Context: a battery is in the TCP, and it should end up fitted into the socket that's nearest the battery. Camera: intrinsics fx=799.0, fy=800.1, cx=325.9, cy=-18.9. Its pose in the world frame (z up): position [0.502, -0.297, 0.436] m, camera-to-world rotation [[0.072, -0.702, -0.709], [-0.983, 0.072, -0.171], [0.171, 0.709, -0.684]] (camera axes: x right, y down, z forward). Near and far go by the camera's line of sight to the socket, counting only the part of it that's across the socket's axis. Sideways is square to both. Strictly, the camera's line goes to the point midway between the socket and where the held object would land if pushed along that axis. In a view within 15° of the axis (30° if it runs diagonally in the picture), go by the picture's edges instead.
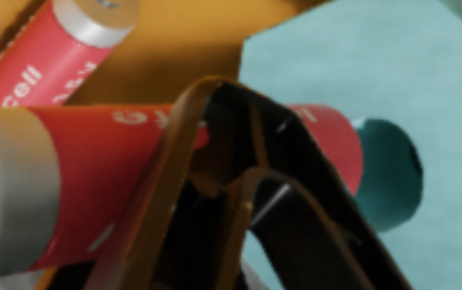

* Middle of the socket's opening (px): (372, 174)
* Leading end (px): (322, 158)
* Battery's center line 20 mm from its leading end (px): (214, 169)
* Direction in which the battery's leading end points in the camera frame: [0.60, 0.12, 0.79]
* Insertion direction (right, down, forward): [0.50, 0.06, 0.86]
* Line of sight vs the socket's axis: 28°
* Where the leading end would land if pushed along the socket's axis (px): (364, 147)
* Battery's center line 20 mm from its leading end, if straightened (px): (231, 182)
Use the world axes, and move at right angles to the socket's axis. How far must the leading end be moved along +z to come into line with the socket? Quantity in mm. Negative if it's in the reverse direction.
3.4
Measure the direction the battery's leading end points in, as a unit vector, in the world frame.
[-0.60, -0.72, -0.35]
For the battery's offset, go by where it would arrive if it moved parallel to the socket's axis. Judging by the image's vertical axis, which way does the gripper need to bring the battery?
Down
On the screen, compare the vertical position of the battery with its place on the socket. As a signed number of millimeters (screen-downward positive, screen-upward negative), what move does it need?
+3.9 mm
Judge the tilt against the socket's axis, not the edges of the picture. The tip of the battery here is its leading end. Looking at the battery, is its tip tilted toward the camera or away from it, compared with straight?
toward
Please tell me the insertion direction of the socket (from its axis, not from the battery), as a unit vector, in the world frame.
[-0.62, -0.63, -0.46]
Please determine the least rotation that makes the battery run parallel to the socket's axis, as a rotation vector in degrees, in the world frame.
[6, -3, -4]
